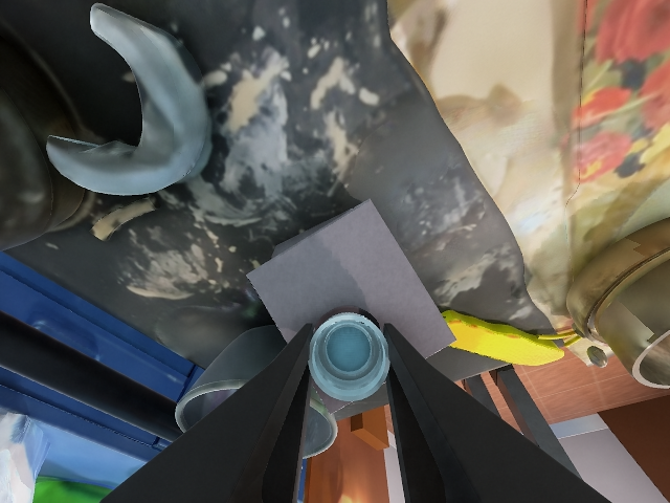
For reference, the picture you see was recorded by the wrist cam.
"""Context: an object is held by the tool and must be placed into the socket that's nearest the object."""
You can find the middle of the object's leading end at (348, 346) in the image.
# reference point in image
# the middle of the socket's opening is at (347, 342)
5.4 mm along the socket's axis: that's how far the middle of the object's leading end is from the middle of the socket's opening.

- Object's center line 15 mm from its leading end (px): (348, 356)
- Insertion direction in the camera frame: [0.04, 0.00, 1.00]
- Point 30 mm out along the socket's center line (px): (348, 373)
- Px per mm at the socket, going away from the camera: 2.1
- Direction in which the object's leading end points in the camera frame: [0.05, 0.14, 0.99]
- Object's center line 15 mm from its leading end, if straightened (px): (349, 361)
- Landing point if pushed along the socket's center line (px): (348, 342)
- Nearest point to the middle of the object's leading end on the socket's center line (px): (347, 346)

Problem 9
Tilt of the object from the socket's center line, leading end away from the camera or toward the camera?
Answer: Away

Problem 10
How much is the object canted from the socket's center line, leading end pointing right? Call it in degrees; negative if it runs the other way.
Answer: 0
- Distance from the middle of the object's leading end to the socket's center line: 0.3 mm
